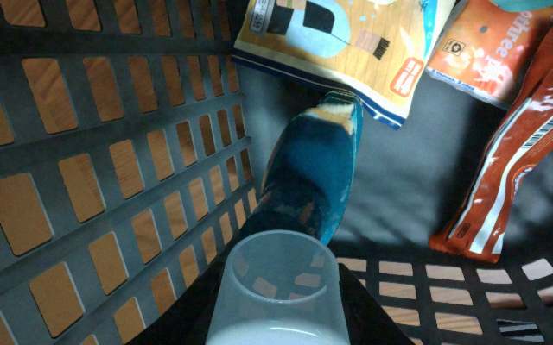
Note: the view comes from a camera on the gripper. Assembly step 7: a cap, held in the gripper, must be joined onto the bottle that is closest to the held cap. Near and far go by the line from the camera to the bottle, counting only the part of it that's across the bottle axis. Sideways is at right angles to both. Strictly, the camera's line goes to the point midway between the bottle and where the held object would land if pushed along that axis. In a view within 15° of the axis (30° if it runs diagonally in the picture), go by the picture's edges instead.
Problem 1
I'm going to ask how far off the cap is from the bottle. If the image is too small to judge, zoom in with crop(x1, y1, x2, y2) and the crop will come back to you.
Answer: crop(170, 145, 370, 345)
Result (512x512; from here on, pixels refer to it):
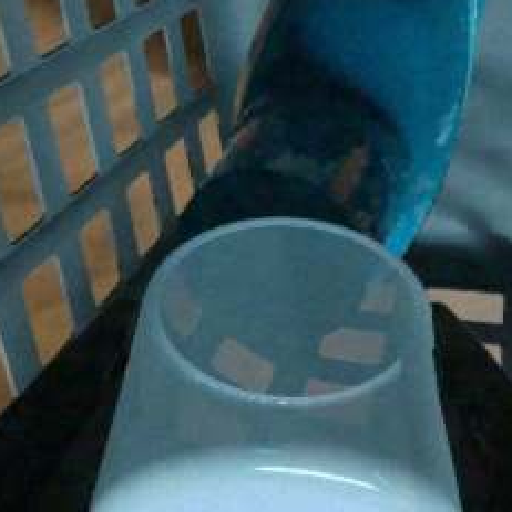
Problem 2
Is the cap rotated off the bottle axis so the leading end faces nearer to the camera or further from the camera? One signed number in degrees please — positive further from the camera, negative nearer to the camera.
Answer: -7
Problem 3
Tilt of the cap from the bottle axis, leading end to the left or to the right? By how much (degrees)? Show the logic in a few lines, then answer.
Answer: Leading end at (286, 318)
20 mm back along its center line: (278, 490)
If it were straight, that would be at (226, 453)
The difference has a component of 63.9 px to the right
At about 10.93 px/mm, that's 63.9 / 10.93 = 5.8 mm
Its rear end leans asin(5.8 / 20) = 17° that way, so its leading end points to the left
So: 17° left
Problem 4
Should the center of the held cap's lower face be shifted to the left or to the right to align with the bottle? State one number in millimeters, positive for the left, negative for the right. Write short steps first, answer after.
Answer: Leading end at (286, 318), bottle at (267, 264)
Gap along the axis ≈ 9.2 mm
Pushed straight on, it lands at (306, 273)
Its miss has a component of 39.4 px to the right
Scale that way ≈ 7.96 px/mm
Offset = 39.4 / 7.96 = 4.9 mm
So: 4.9
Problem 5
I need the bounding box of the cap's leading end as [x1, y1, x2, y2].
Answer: [144, 213, 431, 405]
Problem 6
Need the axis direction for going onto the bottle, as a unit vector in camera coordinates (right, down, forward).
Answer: [0.29, -0.34, 0.89]
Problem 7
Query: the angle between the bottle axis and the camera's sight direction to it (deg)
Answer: 39
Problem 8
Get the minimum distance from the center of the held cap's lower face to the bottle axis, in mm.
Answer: 5.2
